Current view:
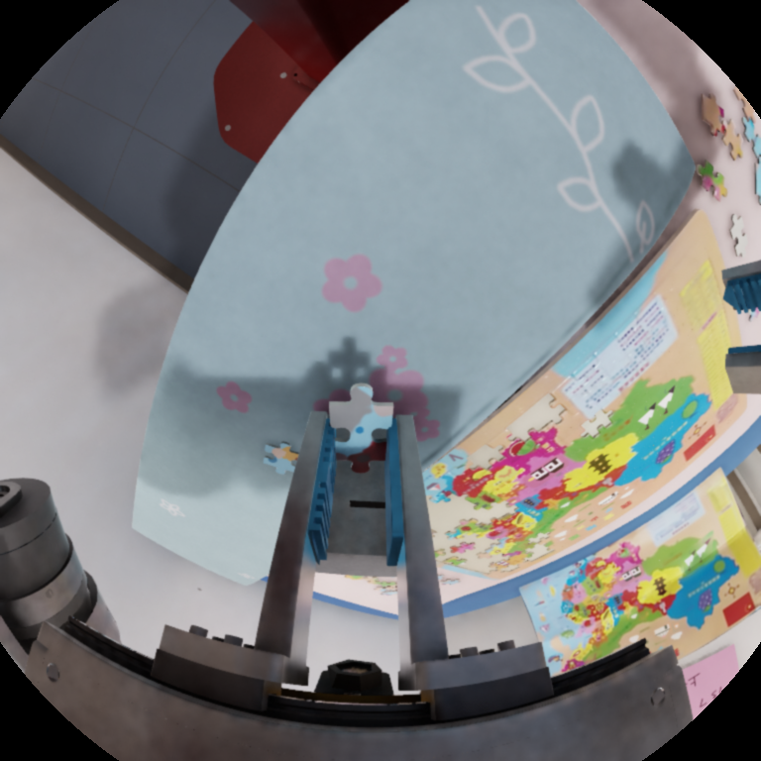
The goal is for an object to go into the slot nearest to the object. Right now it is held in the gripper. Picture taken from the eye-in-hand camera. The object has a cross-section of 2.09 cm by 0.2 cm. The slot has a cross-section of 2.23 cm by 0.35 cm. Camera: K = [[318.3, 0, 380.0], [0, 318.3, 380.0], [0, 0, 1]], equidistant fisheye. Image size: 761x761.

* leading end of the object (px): x=360, y=471
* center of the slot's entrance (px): x=374, y=504
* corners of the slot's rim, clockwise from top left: x=349, y=500, x=399, y=502, x=399, y=508, x=349, y=506
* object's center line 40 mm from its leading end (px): x=361, y=389
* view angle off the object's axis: 39 degrees
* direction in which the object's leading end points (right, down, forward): [-0.05, 0.83, 0.56]
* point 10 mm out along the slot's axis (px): x=375, y=492
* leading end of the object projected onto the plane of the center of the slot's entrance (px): x=360, y=502
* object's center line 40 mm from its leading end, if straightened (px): x=360, y=391
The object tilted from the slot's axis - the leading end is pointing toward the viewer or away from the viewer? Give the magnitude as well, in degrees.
toward, 1 degree
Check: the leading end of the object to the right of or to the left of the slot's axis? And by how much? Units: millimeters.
left, 6.2 mm
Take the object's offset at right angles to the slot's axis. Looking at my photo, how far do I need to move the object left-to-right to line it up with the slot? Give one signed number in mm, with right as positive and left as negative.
+6.2 mm
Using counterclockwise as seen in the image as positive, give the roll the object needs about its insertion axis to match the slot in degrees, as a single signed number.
-3
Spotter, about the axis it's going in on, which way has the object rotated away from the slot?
Counterclockwise
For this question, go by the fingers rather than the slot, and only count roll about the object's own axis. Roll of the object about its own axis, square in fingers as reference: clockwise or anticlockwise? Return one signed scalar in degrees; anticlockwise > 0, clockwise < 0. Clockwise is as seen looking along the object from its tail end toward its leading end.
2
